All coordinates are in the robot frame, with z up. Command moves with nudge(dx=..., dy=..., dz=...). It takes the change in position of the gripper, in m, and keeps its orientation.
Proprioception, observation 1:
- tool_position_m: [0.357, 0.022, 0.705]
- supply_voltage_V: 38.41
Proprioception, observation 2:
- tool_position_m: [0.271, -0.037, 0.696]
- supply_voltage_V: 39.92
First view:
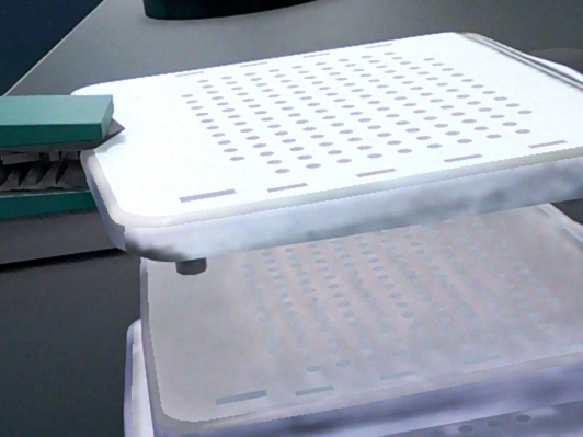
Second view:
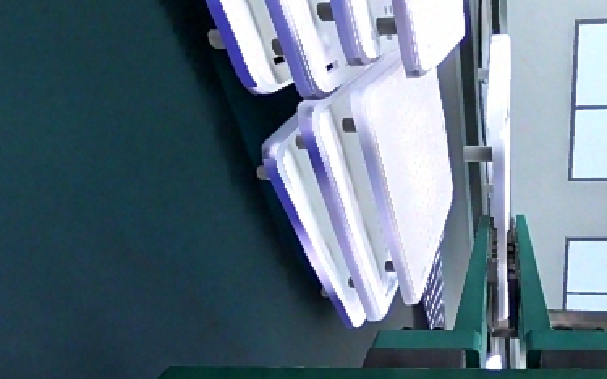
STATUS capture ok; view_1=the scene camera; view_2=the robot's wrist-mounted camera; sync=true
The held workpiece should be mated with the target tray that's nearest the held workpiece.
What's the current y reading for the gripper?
-0.037
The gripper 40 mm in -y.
nudge(dx=0.000, dy=-0.040, dz=0.000)
